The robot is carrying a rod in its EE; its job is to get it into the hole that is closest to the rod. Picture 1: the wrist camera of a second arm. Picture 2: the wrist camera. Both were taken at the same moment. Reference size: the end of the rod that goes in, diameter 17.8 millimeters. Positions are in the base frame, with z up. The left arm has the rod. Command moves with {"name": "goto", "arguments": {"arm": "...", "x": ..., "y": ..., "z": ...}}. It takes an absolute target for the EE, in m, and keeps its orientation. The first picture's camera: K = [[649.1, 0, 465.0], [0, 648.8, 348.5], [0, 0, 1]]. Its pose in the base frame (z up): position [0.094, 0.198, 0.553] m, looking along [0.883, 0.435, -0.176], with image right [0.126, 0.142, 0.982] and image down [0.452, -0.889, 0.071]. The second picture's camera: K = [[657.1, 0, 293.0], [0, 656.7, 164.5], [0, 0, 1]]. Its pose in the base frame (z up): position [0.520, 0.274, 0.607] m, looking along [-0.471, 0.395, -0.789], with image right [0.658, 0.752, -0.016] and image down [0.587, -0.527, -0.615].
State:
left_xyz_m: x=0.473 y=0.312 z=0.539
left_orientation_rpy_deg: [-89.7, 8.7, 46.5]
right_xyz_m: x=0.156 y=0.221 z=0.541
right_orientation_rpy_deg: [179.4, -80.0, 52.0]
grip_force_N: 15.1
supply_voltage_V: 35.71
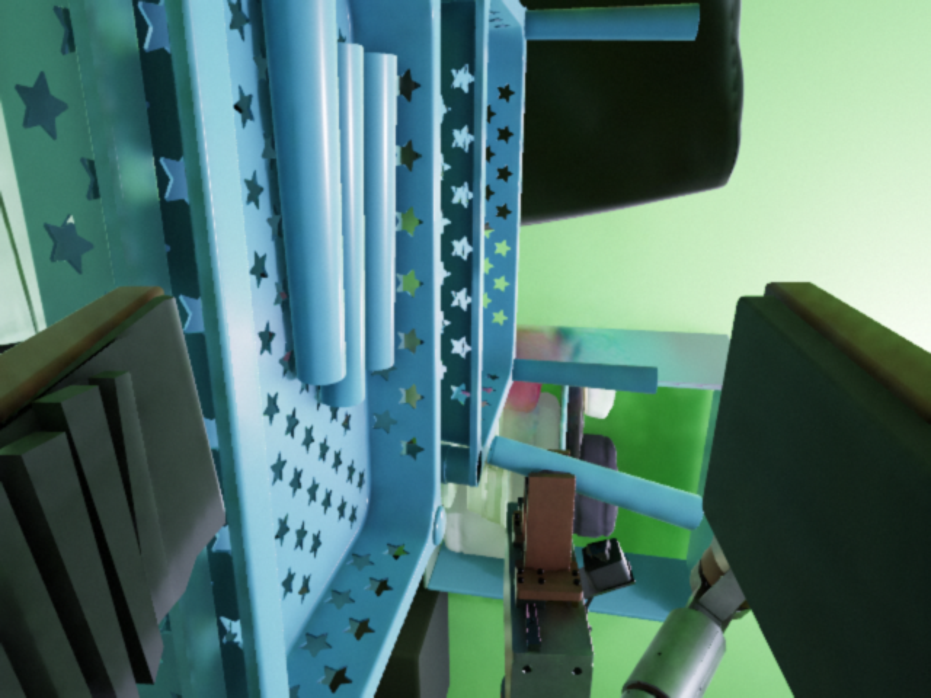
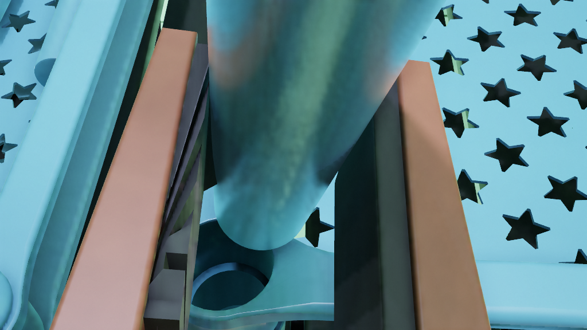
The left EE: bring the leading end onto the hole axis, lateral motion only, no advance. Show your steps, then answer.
Now at x=0.473 y=0.312 z=0.539
Move by x=0.002 y=-0.011 z=0.000
x: 0.473 + 0.002 = 0.475
y: 0.312 - 0.011 = 0.301
z: 0.539 + 0.000 = 0.539
So: {"name": "goto", "arguments": {"arm": "left", "x": 0.475, "y": 0.301, "z": 0.539}}
